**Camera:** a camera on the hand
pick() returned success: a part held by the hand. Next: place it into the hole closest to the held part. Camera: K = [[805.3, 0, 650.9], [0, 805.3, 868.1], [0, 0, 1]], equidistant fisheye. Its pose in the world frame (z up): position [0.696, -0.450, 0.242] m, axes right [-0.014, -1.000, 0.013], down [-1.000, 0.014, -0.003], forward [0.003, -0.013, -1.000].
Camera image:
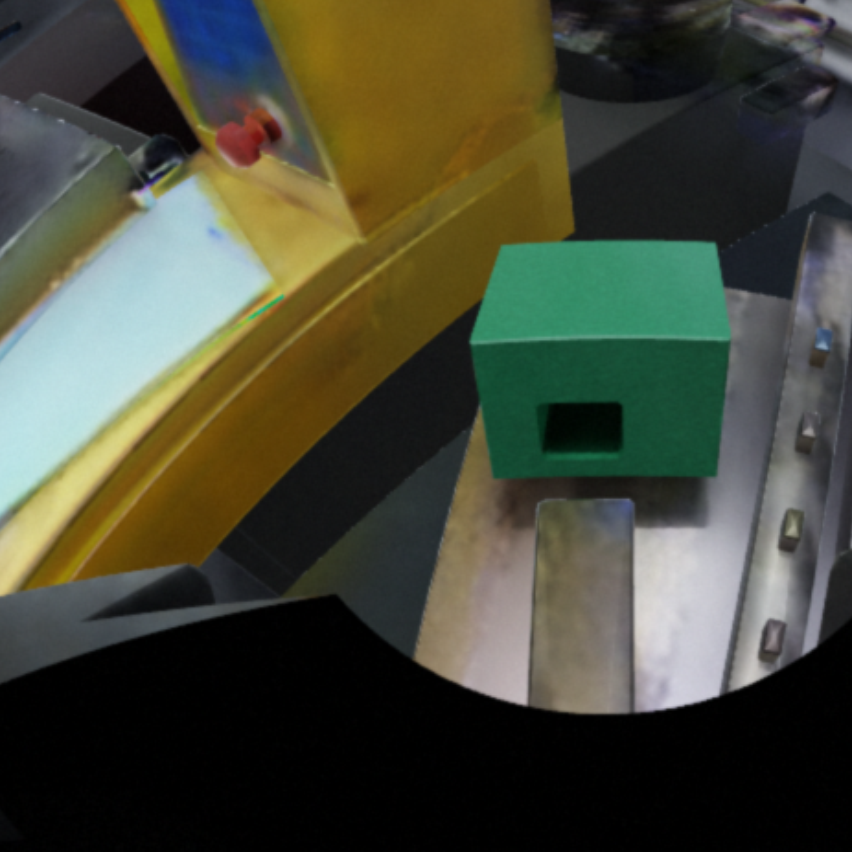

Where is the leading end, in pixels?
x=587, y=519

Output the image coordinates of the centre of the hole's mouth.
x=580, y=431

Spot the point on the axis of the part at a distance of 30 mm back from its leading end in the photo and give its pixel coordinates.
x=583, y=656

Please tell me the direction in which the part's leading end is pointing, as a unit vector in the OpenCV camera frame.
[-0.01, -0.98, 0.18]

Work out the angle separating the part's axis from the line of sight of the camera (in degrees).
55°

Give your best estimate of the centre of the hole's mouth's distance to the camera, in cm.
19.1 cm

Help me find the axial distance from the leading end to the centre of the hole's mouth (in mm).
34.8 mm

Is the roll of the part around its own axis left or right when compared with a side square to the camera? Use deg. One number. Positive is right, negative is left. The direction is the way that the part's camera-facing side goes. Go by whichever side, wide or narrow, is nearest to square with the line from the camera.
-3

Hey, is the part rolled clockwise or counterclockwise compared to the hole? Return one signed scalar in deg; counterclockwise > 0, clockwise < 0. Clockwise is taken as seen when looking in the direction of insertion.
0

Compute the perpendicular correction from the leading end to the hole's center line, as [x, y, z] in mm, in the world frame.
[-1.5, 3.3, -4.0]

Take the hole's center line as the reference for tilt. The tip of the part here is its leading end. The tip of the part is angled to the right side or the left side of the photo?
It is angled to the left side.

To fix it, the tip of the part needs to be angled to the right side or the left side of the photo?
It needs to be angled to the right side.

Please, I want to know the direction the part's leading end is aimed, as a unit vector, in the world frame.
[0.98, 0.00, -0.17]

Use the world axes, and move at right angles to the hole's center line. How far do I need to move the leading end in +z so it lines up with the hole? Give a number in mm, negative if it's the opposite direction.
-4.0

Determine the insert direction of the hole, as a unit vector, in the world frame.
[0.93, -0.01, -0.37]

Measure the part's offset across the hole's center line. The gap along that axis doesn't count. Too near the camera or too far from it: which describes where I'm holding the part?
Too near the camera.

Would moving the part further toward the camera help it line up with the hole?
No

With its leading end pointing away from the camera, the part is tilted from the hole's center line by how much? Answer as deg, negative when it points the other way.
-11

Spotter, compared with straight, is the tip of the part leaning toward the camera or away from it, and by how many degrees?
Toward the camera, 11°

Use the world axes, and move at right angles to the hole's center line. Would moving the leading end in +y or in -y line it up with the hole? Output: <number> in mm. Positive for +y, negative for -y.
3.3
